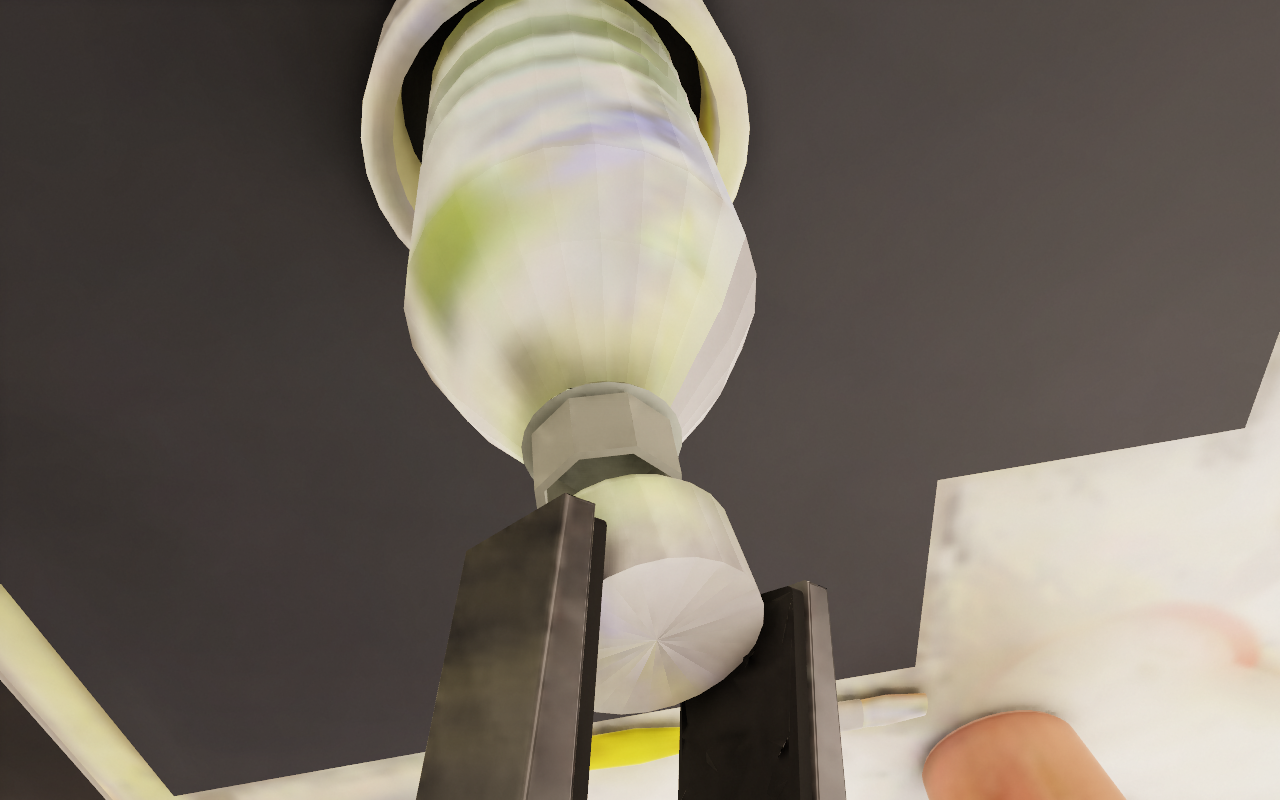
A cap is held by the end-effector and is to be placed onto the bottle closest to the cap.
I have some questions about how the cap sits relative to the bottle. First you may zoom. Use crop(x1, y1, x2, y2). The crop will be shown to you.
crop(430, 350, 860, 780)
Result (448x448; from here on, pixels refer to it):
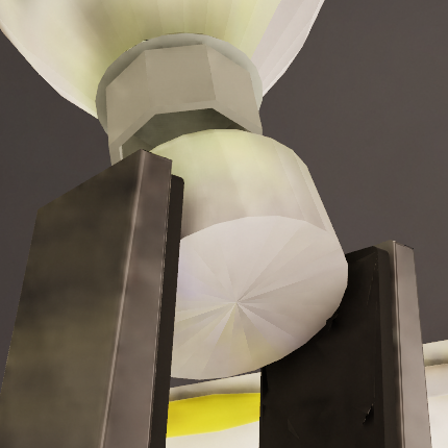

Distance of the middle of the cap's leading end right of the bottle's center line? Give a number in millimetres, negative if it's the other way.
1.3

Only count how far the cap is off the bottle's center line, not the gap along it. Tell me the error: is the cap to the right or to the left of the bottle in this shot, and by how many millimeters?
To the right, 1.3 millimeters

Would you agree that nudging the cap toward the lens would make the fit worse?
Yes

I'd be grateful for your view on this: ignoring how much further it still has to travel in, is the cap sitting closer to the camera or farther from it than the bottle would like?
closer

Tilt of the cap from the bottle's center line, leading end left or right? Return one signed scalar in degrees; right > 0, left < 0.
-8

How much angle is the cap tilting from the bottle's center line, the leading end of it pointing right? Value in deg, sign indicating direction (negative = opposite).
-8

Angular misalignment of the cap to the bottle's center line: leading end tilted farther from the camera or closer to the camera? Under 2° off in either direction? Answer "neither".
neither

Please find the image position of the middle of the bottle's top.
(186, 160)

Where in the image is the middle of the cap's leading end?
(202, 206)

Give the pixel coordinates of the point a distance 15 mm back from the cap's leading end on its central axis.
(233, 293)

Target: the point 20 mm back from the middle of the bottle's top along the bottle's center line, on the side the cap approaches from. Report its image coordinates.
(201, 269)

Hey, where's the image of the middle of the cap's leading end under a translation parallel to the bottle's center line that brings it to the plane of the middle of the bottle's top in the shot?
(192, 132)

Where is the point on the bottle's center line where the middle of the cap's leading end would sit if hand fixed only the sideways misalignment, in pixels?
(196, 234)

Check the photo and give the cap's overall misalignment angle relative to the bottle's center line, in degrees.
8°
